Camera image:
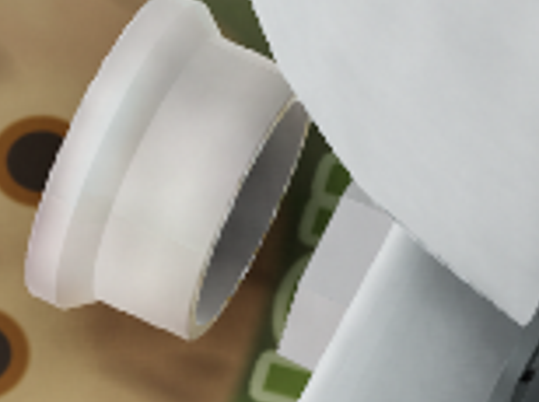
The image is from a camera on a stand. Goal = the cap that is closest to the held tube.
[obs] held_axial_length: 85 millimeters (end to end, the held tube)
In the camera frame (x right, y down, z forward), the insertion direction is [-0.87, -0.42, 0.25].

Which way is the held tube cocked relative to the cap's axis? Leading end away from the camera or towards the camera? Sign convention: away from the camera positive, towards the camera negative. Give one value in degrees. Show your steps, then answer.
If it were straight, the held tube would be seen about 82° from end-on
It's seen about 82° from end-on
Its tail end leans 82 - 82 = 0°
Answer: 0
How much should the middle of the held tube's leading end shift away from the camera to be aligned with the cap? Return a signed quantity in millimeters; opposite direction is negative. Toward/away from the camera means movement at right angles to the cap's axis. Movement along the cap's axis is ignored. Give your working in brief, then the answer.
Leading end at [332, 251], cap at [252, 211]
Gap along the axis ≈ 10.8 mm
Pushed straight in, it lands at [230, 204]
Its miss has a component of 23.1 px towards the camera
Scale that way ≈ 1.69 px/mm
Offset = 23.1 / 1.69 = 13.7 mm
Answer: 13.7
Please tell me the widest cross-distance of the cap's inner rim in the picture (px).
252
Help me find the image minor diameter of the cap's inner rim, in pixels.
41
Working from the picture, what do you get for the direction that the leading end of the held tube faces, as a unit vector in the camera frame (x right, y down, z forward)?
[-0.87, -0.42, 0.25]
